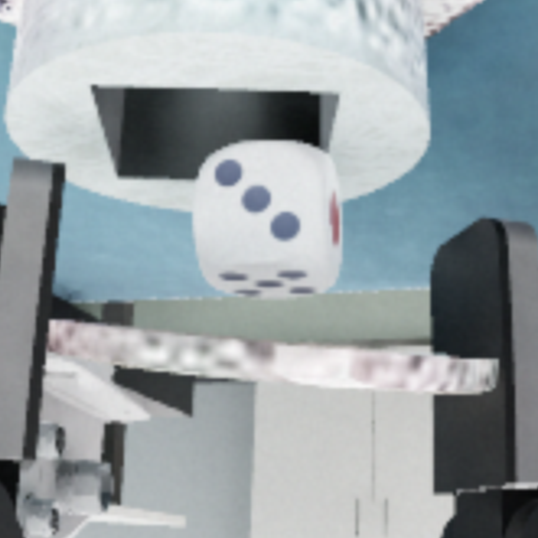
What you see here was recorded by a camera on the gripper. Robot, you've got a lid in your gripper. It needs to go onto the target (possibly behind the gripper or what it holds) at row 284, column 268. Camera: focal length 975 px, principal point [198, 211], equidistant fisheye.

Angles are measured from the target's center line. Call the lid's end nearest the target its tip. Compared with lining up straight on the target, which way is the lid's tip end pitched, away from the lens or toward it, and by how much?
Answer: Toward the lens, 12.9°
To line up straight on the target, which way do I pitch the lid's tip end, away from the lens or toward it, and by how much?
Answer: Away from the lens, 12.9°
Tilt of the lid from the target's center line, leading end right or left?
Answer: right
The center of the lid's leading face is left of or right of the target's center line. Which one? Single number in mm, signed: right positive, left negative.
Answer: 0
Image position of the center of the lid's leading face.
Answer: [269, 341]
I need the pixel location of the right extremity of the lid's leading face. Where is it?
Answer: [493, 359]
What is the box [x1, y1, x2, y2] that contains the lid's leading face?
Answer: [41, 318, 499, 360]
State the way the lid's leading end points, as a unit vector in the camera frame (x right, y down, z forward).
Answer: [0.10, -0.99, 0.12]
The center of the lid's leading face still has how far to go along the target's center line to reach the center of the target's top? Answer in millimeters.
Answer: 8 mm
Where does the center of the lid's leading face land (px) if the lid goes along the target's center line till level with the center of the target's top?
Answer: [271, 285]
